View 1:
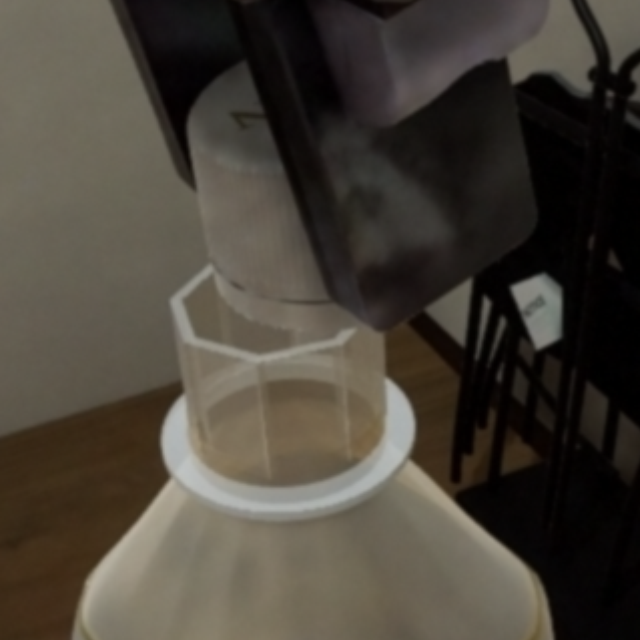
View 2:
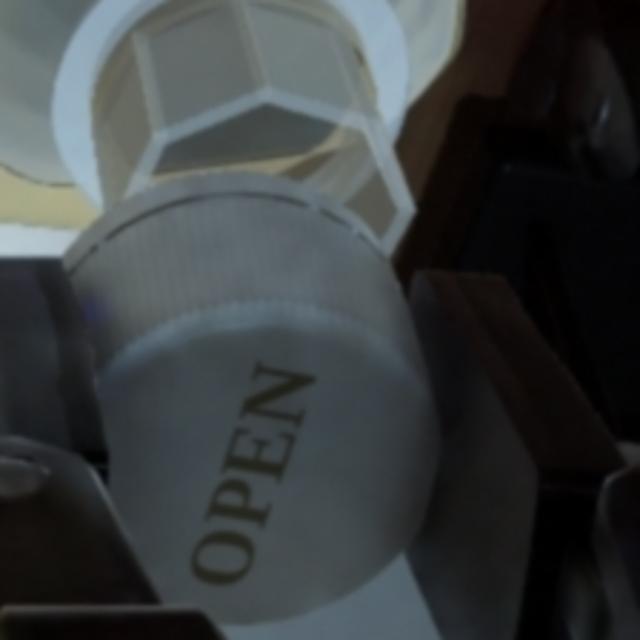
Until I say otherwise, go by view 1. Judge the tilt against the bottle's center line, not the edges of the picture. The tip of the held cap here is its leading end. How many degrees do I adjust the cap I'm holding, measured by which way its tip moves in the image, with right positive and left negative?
-5°
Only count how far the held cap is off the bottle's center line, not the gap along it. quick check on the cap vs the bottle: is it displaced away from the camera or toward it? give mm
away from the camera, 1 mm
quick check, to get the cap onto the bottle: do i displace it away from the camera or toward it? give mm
toward the camera, 1 mm
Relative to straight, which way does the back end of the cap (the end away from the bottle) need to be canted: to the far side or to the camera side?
Far side
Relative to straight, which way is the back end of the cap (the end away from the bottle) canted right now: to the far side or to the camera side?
Camera side
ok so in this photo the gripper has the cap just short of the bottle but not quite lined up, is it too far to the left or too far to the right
too far to the right
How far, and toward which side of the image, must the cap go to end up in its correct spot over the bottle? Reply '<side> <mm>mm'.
left 9mm
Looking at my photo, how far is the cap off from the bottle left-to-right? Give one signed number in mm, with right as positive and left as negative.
+9 mm
